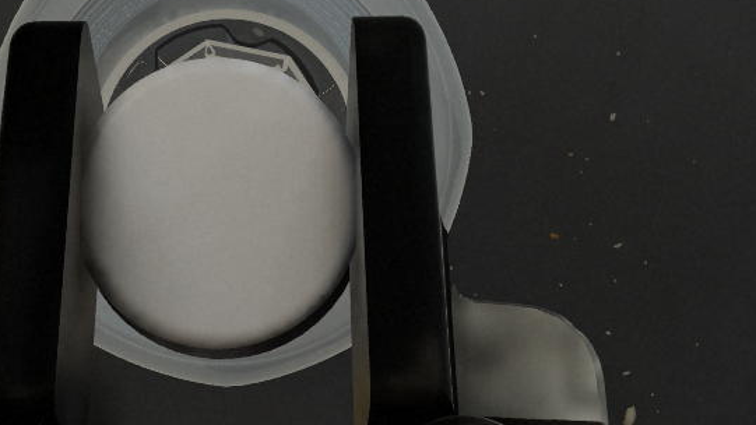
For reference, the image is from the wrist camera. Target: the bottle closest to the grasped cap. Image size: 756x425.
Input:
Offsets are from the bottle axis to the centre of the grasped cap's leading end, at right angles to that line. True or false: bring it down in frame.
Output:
False
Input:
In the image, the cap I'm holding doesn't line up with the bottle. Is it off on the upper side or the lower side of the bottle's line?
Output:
lower
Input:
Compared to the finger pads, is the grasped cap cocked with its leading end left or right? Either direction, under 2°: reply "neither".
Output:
neither
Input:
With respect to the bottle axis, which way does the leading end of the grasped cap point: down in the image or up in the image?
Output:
Down
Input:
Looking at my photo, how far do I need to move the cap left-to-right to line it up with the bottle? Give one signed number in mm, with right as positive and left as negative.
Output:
+1 mm
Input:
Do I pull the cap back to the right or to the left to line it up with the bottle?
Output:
right
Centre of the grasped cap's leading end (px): [222, 214]
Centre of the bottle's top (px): [228, 147]
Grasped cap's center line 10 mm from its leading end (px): [218, 206]
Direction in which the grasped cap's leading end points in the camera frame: [0.02, 0.15, 0.99]
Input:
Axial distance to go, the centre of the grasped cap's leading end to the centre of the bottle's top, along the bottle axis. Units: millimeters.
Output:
Unclear when looking along the axis: about 0 to 17 mm. A side view would help.
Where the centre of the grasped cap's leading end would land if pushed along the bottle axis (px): [222, 213]
